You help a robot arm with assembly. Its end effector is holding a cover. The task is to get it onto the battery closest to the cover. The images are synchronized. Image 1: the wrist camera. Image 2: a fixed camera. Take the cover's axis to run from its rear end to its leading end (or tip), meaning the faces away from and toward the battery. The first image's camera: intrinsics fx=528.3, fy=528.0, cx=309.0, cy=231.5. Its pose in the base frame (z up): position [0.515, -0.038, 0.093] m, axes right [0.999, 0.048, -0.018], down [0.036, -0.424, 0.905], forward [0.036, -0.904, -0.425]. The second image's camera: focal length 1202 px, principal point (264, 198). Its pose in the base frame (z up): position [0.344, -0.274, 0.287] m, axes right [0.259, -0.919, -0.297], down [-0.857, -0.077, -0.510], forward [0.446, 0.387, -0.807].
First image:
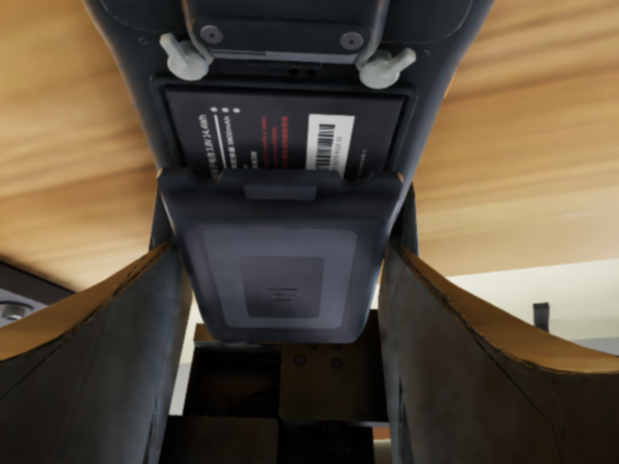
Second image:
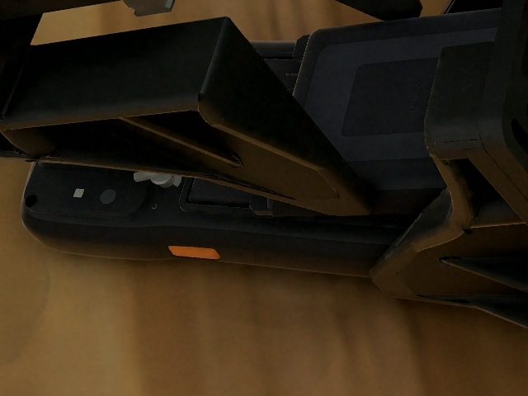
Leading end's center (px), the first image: (283, 265)
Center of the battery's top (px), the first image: (285, 187)
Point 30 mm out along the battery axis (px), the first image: (281, 295)
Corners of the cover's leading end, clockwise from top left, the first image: (154, 165), (405, 170), (364, 327), (206, 325)
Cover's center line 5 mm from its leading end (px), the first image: (283, 279)
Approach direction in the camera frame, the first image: [0.02, -0.90, 0.43]
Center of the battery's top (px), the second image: (329, 129)
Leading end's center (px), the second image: (428, 114)
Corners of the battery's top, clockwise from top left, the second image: (233, 53), (476, 61), (441, 218), (185, 197)
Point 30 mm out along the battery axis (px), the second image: (300, 65)
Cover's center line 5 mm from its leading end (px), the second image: (422, 103)
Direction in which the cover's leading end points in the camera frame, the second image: [0.44, 0.52, 0.73]
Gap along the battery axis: 10.3 mm
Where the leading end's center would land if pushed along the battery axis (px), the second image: (435, 136)
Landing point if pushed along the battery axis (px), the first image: (284, 235)
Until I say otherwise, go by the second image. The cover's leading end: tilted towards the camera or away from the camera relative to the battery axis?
Towards
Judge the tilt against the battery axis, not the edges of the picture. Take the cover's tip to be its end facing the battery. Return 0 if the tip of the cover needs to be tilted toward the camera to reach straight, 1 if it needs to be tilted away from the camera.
1
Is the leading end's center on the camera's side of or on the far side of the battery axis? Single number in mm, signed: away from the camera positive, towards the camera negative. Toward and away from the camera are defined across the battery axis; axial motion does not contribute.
-15.2
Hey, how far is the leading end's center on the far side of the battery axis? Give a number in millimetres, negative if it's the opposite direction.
-15.2
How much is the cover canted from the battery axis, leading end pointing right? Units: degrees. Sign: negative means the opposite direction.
+8
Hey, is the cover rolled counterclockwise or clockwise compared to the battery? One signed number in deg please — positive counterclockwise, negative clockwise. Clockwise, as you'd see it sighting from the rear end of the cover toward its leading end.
+1
